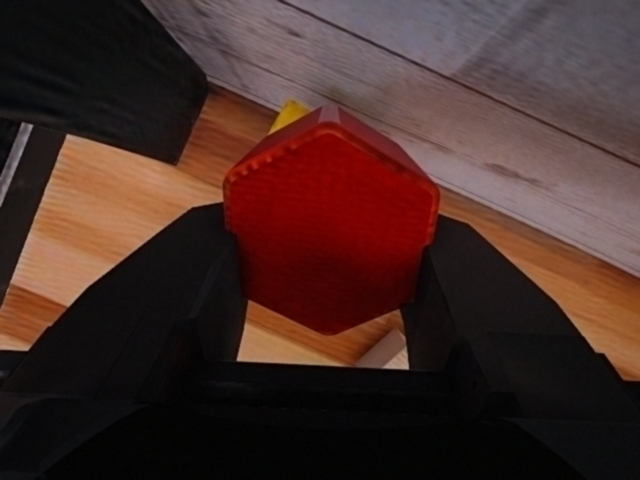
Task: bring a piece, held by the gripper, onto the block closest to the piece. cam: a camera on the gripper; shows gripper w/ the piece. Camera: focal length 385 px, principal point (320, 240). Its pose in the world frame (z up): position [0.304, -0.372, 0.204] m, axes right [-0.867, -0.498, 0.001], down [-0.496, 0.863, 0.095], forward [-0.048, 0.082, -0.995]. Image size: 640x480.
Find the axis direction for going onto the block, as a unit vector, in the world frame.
[0.00, 0.00, -1.00]
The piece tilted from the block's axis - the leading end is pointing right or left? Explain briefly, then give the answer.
Leading end at (329, 183)
30 mm back along its center line: (328, 222)
If it were straight, that would be at (333, 176)
The difference has a component of 4.4 px left
At about 4.93 px/mm, that's 4.4 / 4.93 = 0.9 mm
Its top leans asin(0.9 / 30) = 2° that way, so its leading end points right
=> Right
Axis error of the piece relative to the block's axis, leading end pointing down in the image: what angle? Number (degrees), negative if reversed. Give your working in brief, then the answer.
Leading end at (329, 183)
30 mm back along its center line: (328, 222)
If it were straight, that would be at (333, 176)
The difference has a component of 45.9 px down in the image
At about 4.96 px/mm, that's 45.9 / 4.96 = 9.3 mm
Its top leans asin(9.3 / 30) = 18° that way, so its leading end points up in the image
=> -18
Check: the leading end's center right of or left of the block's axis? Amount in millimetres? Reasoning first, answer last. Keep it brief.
Leading end at (329, 183), block at (305, 165)
Gap along the axis ≈ 6.9 mm
Pushed straight on, it lands at (328, 184)
Its miss has a component of 23.1 px right
Scale that way ≈ 3.39 px/mm
Offset = 23.1 / 3.39 = 6.8 mm
=> Right, 6.8 mm
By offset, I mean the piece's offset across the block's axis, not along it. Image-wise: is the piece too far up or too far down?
Too far down
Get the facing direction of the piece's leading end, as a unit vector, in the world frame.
[0.13, -0.28, -0.95]
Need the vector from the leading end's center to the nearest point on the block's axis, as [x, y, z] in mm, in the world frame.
[8.7, -1.4, 0.0]
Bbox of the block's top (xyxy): [240, 97, 371, 232]
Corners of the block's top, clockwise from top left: (288, 97), (371, 146), (322, 232), (240, 184)
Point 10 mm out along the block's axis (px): (304, 162)
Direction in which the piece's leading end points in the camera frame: [0.03, -0.40, 0.92]
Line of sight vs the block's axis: 6°
